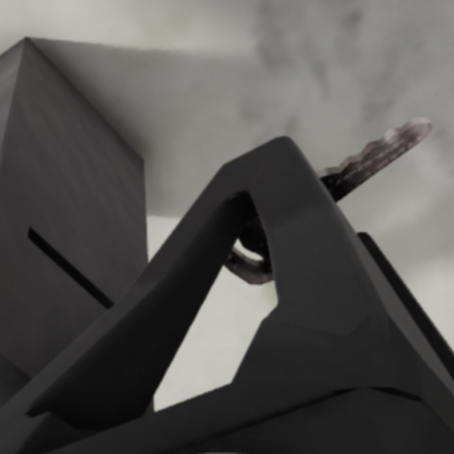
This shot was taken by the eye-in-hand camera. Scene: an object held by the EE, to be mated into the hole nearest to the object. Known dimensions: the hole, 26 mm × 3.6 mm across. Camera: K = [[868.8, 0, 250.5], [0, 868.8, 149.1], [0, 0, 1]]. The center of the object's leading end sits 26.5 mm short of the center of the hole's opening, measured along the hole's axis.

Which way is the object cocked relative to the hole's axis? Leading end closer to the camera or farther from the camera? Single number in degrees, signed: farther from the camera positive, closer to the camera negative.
-1

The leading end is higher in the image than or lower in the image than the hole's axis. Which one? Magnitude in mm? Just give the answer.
12.3 mm lower

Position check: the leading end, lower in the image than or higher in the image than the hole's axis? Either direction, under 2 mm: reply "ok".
lower

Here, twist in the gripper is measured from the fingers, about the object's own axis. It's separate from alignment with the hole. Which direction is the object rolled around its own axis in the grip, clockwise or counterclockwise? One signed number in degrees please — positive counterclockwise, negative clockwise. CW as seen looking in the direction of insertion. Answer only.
2

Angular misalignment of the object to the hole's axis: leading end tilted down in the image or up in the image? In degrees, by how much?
1° down
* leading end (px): [219, 260]
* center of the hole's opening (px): [74, 273]
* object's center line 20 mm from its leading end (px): [308, 201]
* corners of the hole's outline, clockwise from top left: [29, 226], [117, 305], [117, 318], [27, 237]
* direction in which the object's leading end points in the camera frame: [-0.81, 0.55, 0.19]
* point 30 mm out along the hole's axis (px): [200, 193]
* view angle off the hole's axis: 64°
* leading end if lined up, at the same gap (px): [185, 202]
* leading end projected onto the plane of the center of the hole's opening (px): [106, 329]
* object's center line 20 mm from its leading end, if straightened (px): [310, 204]
